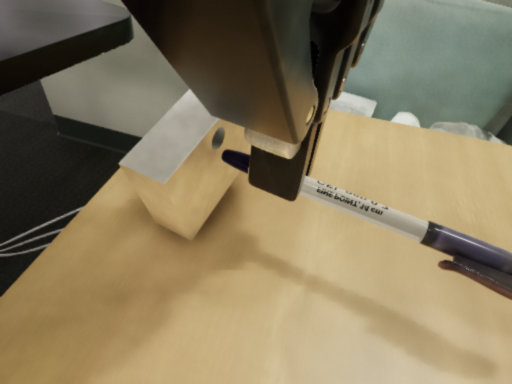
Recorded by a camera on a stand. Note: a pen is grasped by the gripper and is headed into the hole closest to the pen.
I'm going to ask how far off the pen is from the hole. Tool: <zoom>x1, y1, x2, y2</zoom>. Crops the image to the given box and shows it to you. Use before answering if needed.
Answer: <zoom>170, 110, 270, 210</zoom>
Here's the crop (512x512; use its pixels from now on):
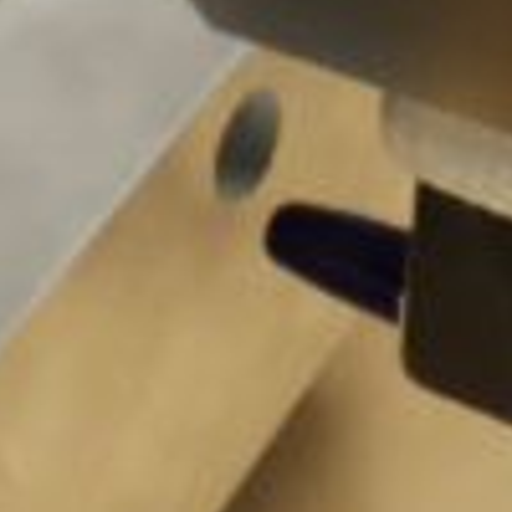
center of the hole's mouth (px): [248, 146]
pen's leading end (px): [272, 226]
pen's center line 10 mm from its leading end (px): [371, 265]
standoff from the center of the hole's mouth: 0.0036 m
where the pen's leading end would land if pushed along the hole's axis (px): [237, 212]
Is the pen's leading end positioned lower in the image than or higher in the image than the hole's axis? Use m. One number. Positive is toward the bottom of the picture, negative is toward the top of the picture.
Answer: +0.0057
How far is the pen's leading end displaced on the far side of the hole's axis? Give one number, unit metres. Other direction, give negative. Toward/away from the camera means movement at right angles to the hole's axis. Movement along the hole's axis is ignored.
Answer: +0.0026
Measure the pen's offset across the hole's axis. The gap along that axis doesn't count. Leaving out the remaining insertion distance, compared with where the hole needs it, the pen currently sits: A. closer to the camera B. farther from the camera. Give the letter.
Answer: B
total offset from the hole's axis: 0.0063 m
